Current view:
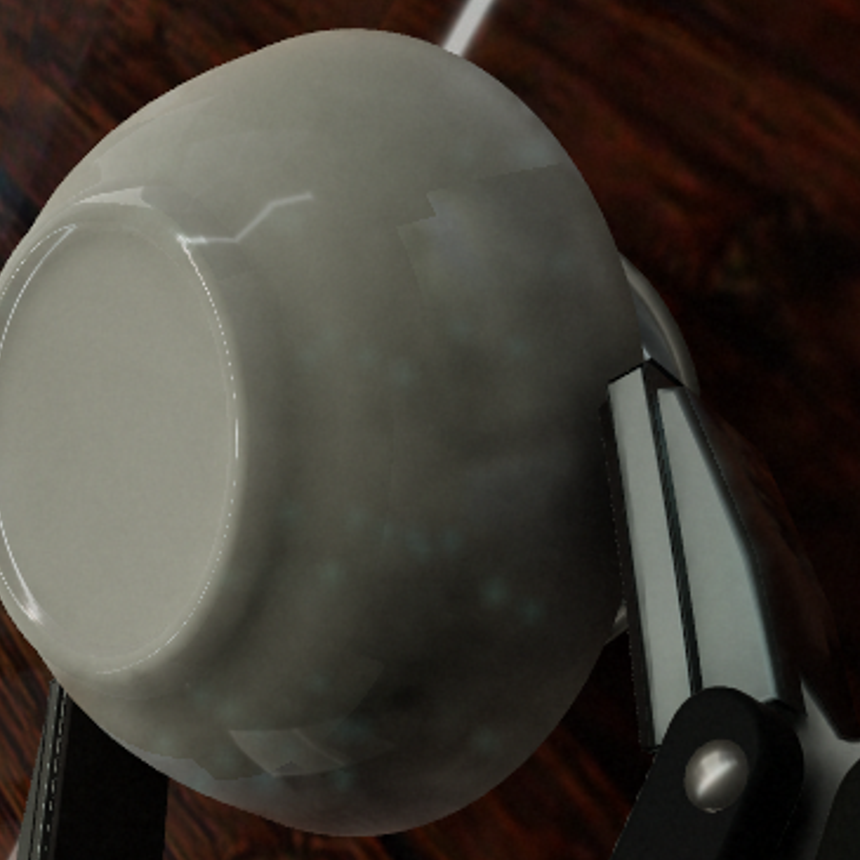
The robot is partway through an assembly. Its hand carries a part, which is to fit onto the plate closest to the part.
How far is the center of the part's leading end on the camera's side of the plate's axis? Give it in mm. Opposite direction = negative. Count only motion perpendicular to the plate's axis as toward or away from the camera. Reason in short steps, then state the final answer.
Leading end at (294, 435), plate at (484, 443)
Gap along the axis ≈ 52.9 mm
Pushed straight on, it lands at (513, 437)
Its miss has a component of 28.6 px nearer to the camera
Scale that way ≈ 5.25 px/mm
Offset = 28.6 / 5.25 = 5.4 mm
Final answer: 5.4
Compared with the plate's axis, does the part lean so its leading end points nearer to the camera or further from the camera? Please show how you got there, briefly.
If it were straight, the part would be seen about 41° from end-on
It's seen about 44° from end-on
Its rear end leans 44 - 41 = 3° further from the camera, so its leading end points nearer to the camera
Final answer: Nearer
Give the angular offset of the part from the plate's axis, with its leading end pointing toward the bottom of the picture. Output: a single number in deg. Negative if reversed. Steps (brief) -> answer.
Leading end at (294, 435)
30 mm back along its center line: (99, 439)
If it were straight, that would be at (107, 434)
The difference has a component of 5.0 px toward the bottom of the picture
At about 9.36 px/mm, that's 5.0 / 9.36 = 0.5 mm
Its rear end leans asin(0.5 / 30) = 1° that way, so its leading end points toward the top of the picture
Final answer: -1
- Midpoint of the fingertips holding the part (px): (338, 485)
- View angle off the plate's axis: 32°
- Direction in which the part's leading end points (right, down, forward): [0.72, -0.06, 0.69]
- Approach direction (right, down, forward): [0.69, -0.05, 0.73]
